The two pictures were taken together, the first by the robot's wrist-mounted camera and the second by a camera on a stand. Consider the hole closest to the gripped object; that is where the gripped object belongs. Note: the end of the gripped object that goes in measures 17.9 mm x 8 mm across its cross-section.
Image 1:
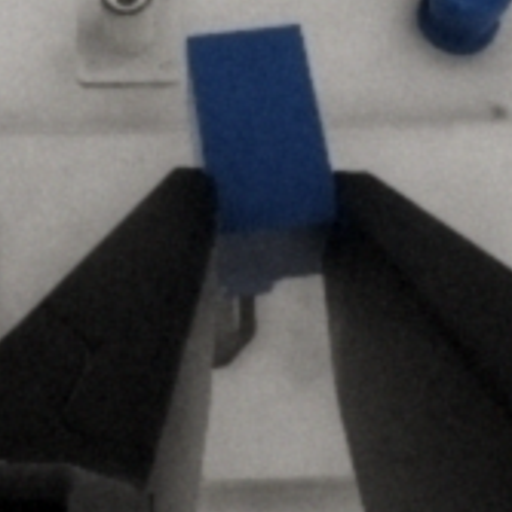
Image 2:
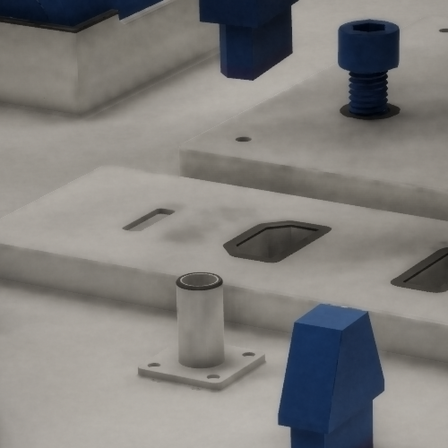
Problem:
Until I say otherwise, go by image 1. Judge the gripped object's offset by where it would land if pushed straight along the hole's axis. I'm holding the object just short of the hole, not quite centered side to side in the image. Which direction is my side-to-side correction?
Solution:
Leftward.
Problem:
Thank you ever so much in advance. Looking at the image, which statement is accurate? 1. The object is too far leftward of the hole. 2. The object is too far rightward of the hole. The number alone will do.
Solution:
2
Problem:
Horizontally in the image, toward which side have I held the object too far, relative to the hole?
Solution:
The right.
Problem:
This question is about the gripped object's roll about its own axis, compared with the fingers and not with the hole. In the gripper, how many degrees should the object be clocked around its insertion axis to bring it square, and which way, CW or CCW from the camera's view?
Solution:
8° CW
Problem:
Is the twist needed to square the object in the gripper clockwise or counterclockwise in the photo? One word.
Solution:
clockwise
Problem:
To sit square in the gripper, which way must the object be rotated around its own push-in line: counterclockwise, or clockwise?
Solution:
It must be rotated clockwise, by 8 degrees.
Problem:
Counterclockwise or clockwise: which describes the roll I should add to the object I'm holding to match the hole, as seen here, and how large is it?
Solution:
Clockwise, 4°.
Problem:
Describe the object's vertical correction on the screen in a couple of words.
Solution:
Move it up
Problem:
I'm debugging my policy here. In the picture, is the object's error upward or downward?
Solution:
Downward
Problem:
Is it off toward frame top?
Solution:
No
